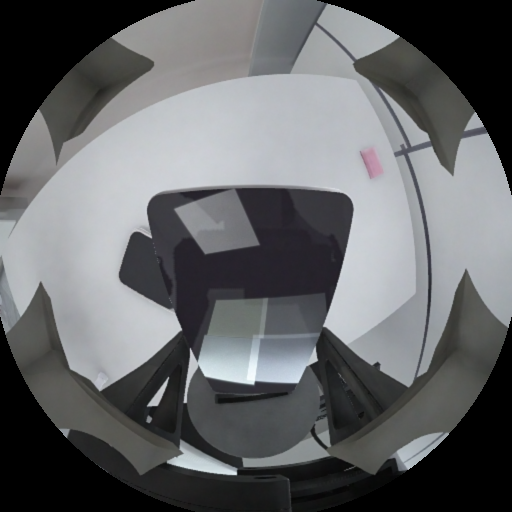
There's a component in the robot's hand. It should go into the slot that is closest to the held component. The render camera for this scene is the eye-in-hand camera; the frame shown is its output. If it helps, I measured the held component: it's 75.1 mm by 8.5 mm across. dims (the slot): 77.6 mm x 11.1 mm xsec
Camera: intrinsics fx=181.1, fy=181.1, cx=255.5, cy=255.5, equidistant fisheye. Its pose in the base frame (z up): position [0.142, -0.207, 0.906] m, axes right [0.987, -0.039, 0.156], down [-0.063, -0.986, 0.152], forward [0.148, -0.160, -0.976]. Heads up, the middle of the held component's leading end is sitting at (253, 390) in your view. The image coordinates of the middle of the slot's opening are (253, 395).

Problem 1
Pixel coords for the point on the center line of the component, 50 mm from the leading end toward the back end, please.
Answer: (253, 368)

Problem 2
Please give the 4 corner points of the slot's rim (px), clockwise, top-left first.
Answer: (214, 393), (290, 384), (292, 393), (214, 403)

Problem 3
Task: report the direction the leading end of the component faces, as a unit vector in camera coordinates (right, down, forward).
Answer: [0.00, 0.88, 0.47]

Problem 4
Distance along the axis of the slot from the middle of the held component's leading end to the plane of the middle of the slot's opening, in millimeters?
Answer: Can't tell exactly when looking along the axis: about 7 to 28 mm. A side view would help.

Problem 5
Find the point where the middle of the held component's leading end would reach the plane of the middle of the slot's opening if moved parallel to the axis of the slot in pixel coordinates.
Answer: (253, 393)

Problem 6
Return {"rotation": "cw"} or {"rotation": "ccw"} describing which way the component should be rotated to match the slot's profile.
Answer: {"rotation": "ccw"}

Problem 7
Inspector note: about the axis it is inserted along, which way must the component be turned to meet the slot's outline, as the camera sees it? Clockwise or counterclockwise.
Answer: counterclockwise

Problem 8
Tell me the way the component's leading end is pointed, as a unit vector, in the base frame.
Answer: [0.02, -0.94, -0.33]

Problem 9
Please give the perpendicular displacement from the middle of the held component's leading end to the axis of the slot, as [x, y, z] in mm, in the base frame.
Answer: [-0.4, -0.8, 2.1]

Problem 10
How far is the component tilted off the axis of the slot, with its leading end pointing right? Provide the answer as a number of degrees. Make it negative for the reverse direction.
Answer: +1

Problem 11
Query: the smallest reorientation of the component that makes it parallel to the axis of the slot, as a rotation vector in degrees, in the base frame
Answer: [3, 0, -1]

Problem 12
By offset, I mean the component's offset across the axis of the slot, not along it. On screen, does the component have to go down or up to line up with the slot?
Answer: Down

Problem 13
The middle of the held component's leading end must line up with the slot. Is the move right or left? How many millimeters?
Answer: 0.0 mm

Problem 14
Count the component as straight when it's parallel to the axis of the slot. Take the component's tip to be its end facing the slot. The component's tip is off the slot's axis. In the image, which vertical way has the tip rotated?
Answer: Down

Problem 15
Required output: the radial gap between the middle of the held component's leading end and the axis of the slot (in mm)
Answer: 2.3 mm
